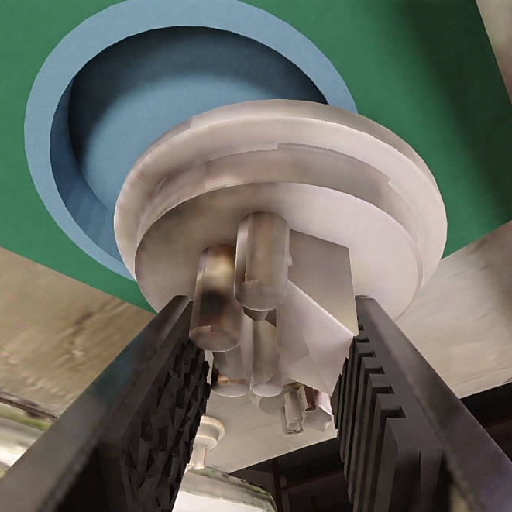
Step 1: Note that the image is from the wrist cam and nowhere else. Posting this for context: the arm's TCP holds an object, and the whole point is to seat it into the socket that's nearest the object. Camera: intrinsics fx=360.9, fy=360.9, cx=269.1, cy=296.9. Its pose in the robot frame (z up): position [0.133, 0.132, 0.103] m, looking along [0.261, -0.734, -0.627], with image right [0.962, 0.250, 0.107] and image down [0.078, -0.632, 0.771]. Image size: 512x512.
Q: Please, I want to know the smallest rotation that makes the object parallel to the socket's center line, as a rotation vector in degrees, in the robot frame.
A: [-7, 7, 0]

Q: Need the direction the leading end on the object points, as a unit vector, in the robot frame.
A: [0.12, 0.12, -0.99]

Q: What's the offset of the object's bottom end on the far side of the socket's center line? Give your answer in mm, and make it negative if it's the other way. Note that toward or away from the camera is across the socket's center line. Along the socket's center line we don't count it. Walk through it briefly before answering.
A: Leading end at (278, 250), socket at (207, 194)
Gap along the axis ≈ 23.4 mm
Pushed straight in, it lands at (267, 189)
Its miss has a component of 1.3 px closer to the camera
Scale that way ≈ 3.28 px/mm
Offset = 1.3 / 3.28 = 0.4 mm
Answer: -0.4

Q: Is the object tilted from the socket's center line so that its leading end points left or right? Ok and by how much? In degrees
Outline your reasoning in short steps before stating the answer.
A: Leading end at (278, 250)
20 mm back along its center line: (275, 329)
If it were straight, that would be at (291, 324)
The difference has a component of 15.3 px left
At about 5.25 px/mm, that's 15.3 / 5.25 = 2.9 mm
Its back end leans asin(2.9 / 20) = 8° that way, so its leading end points right
Answer: 8° right

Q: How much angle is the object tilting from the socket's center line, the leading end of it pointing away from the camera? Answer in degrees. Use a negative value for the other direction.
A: -5

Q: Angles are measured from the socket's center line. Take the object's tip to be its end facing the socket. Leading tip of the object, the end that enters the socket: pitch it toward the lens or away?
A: Away

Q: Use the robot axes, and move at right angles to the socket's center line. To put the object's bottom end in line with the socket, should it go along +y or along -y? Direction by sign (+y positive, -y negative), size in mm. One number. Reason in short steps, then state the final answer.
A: Move right ≈ -15.6 mm, along [0.97, 0.26, 0.00]
Move farther from the camera ≈ 0.4 mm, along [0.26, -0.97, 0.00]
y: -15.6 × 0.26 + 0.4 × -0.97 = -4.4 mm
Answer: -4.4

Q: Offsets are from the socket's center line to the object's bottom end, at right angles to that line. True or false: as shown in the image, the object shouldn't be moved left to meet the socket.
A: False

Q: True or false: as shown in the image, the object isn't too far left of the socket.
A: True
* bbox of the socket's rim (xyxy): [49, 25, 345, 286]
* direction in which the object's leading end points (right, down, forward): [0.04, -0.83, 0.56]
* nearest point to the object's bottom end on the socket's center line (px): (207, 257)
